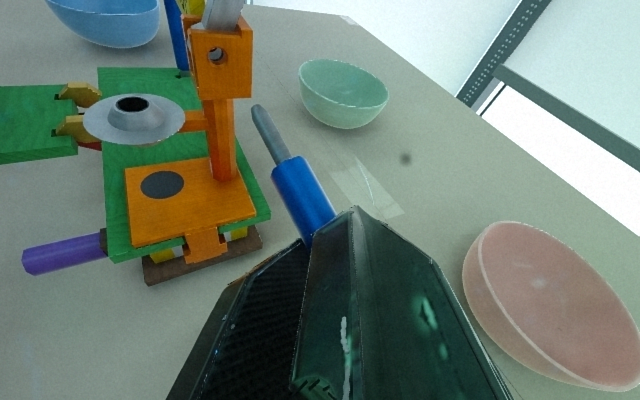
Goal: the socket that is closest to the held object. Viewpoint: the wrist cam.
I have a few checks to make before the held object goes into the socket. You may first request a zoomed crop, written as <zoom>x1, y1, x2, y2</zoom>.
<zoom>150, 0, 340, 190</zoom>
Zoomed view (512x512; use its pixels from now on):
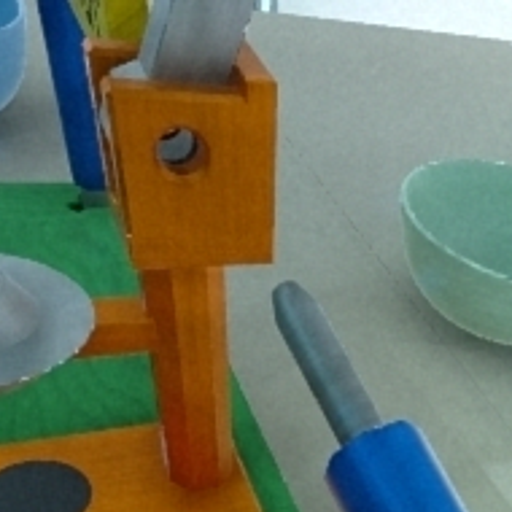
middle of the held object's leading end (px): (284, 289)
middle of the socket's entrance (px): (181, 154)
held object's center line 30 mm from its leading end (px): (393, 491)
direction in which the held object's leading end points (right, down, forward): [-0.47, -0.86, 0.20]
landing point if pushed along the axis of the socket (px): (210, 157)
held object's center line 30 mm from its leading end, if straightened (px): (378, 458)

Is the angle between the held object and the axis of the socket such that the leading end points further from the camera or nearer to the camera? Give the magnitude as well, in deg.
nearer, 16°

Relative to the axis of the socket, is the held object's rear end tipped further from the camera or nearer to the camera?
further

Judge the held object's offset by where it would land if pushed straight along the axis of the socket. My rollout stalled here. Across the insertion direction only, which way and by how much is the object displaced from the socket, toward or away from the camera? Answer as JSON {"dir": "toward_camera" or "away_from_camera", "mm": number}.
{"dir": "away_from_camera", "mm": 2.0}
